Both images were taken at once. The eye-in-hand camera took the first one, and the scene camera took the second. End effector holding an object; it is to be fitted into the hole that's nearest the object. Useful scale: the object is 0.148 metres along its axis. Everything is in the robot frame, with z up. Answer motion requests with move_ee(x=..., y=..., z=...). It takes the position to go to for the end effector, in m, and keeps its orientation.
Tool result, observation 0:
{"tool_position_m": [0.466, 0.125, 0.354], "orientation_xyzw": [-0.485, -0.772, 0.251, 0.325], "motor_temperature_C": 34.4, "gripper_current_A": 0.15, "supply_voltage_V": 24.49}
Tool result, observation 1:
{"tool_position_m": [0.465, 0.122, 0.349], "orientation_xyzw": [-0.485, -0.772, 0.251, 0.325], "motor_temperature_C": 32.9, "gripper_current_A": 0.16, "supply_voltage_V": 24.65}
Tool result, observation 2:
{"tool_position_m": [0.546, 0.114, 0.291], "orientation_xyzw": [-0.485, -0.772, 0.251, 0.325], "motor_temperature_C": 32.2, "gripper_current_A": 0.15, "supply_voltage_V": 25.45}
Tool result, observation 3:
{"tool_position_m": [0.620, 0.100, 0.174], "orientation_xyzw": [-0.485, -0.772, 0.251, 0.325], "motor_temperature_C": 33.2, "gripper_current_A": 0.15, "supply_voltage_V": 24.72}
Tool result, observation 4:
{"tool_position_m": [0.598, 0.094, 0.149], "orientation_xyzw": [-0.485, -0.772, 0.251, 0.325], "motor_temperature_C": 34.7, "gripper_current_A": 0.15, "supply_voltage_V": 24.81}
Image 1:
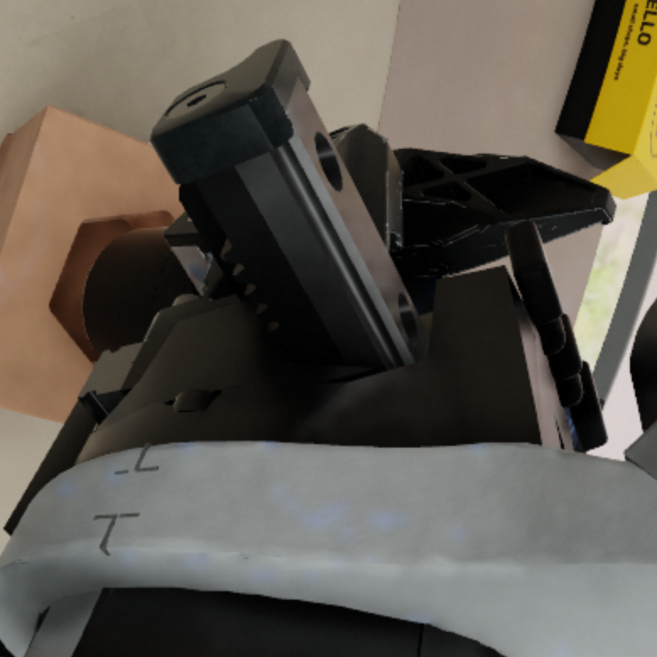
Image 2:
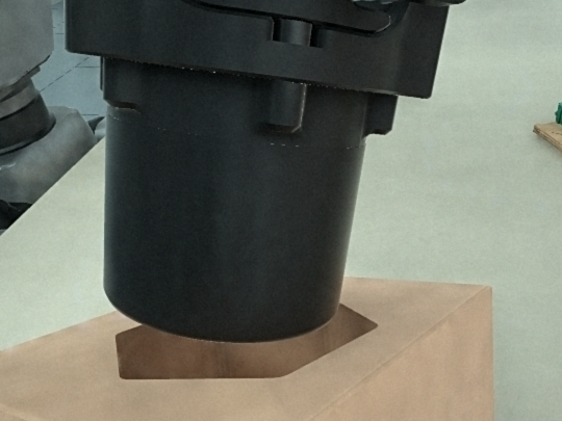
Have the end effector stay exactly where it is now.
move_ee(x=0.598, y=0.094, z=0.149)
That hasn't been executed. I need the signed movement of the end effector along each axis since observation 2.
[0.052, -0.020, -0.142]
